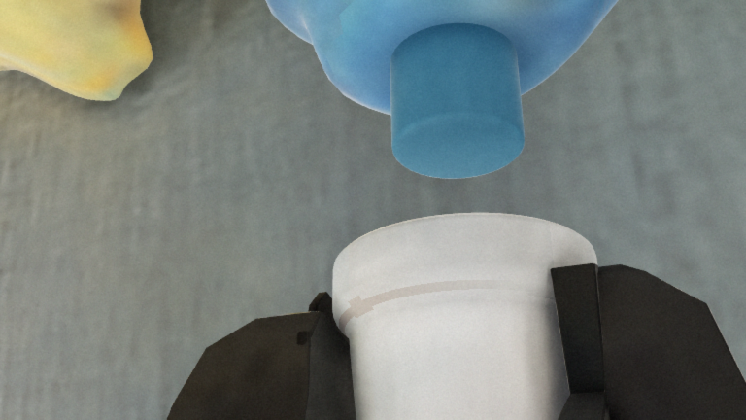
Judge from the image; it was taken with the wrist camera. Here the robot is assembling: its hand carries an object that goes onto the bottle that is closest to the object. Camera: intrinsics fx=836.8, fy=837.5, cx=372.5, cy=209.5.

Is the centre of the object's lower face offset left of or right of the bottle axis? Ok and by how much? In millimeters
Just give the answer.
Left, 0.1 mm
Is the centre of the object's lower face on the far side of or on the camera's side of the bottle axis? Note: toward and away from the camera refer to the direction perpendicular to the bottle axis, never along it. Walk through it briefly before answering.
Leading end at (462, 264), bottle at (458, 150)
Gap along the axis ≈ 18.1 mm
Pushed straight on, it lands at (454, 103)
Its miss has a component of 46.3 px towards the camera
Scale that way ≈ 4.59 px/mm
Offset = 46.3 / 4.59 = 10.1 mm
Final answer: Camera's side
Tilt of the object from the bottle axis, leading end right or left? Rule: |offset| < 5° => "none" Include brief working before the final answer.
Leading end at (462, 264)
10 mm back along its center line: (468, 366)
If it were straight, that would be at (467, 366)
The difference has a component of 0.9 px right
At about 11.03 px/mm, that's 0.9 / 11.03 = 0.1 mm
Its back end leans asin(0.1 / 10) = 1° that way, so its leading end points left
Final answer: none
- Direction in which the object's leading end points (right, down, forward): [-0.01, -0.91, 0.42]
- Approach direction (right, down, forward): [0.00, -0.91, 0.42]
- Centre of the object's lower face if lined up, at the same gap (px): (465, 298)
